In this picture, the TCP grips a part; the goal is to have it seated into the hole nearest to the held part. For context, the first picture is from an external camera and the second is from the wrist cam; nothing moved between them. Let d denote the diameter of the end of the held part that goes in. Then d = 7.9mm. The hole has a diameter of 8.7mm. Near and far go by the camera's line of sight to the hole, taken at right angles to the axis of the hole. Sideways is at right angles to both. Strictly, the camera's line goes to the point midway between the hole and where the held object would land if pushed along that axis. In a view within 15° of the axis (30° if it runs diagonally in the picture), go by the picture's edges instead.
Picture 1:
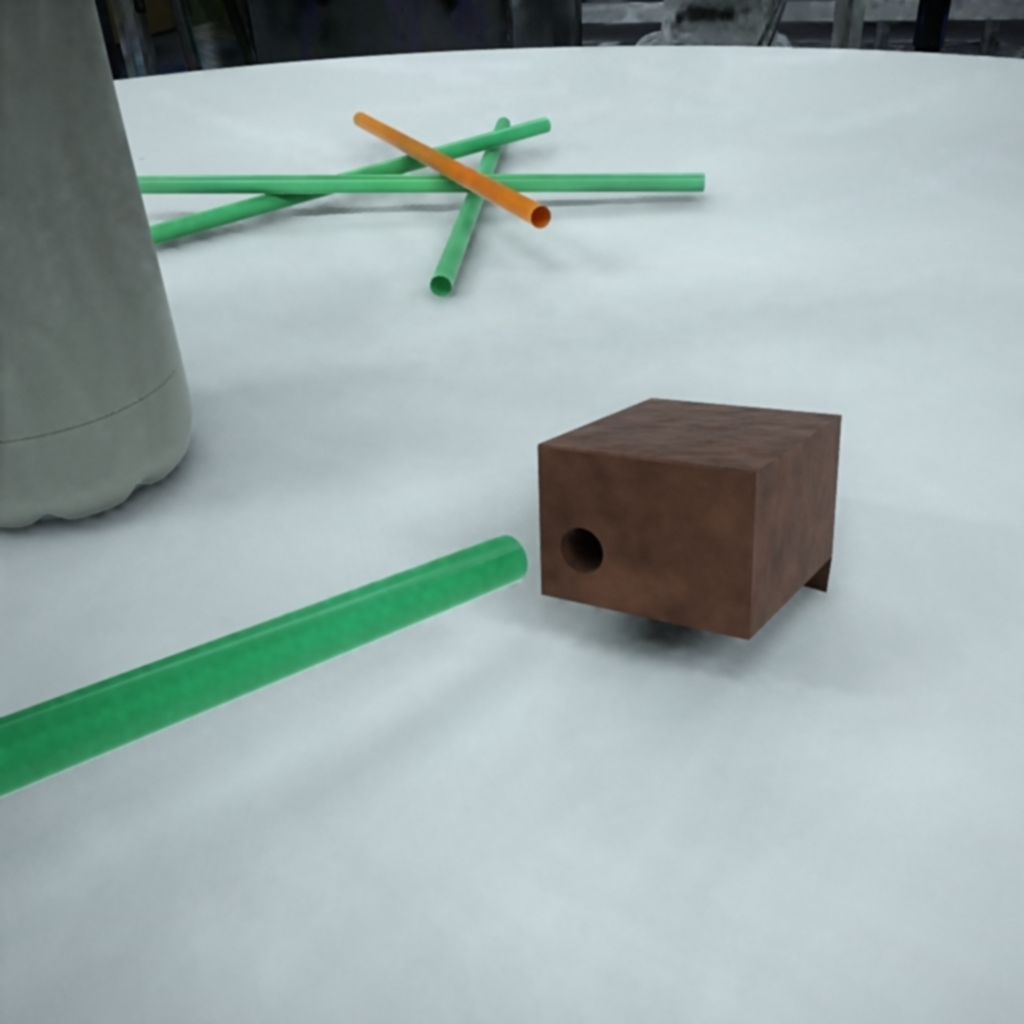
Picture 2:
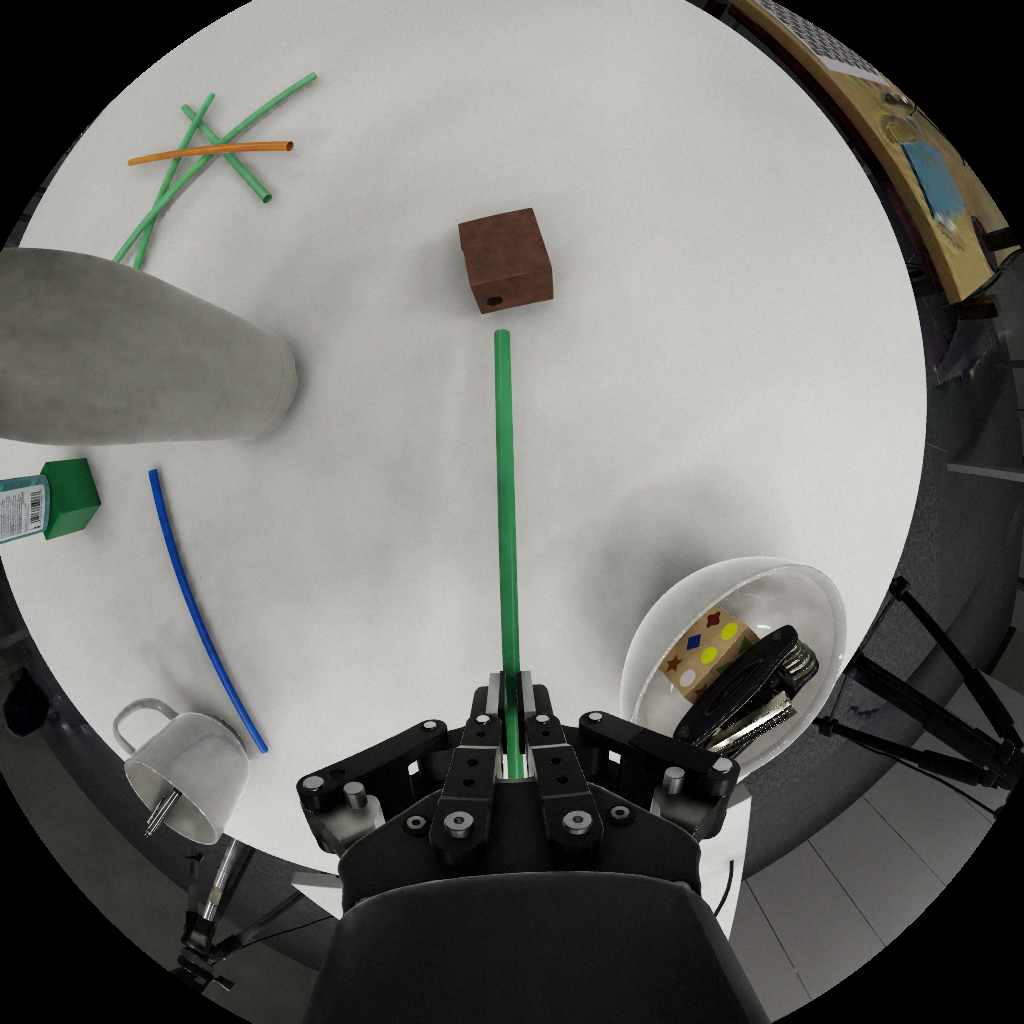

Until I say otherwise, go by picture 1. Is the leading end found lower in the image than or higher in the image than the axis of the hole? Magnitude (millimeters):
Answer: 5 mm higher

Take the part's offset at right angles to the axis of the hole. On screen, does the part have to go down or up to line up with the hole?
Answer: Down

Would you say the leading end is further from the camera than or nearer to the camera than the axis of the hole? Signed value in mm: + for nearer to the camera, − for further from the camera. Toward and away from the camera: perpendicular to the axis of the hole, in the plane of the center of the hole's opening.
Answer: 4

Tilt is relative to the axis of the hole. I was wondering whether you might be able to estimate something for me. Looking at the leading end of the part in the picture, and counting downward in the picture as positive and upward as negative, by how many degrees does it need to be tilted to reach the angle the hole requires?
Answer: -6°

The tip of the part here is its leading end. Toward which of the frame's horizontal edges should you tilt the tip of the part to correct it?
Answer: Toward the top edge

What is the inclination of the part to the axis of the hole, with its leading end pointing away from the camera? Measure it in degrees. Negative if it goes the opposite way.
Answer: -7

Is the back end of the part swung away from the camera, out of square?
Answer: Yes
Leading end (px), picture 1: [509, 558]
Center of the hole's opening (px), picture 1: [581, 550]
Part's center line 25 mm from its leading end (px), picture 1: [388, 605]
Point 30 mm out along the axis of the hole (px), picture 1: [485, 608]
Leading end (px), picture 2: [502, 333]
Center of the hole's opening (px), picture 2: [494, 301]
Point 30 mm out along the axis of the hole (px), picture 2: [504, 349]
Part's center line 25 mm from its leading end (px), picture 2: [503, 379]
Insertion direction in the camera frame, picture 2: [-0.19, -0.98, 0.06]
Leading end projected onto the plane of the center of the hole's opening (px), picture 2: [493, 294]
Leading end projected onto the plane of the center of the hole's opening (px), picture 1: [584, 516]

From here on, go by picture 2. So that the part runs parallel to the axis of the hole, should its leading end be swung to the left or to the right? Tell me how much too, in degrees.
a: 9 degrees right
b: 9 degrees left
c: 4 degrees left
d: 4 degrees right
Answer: b

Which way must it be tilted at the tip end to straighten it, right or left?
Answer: left
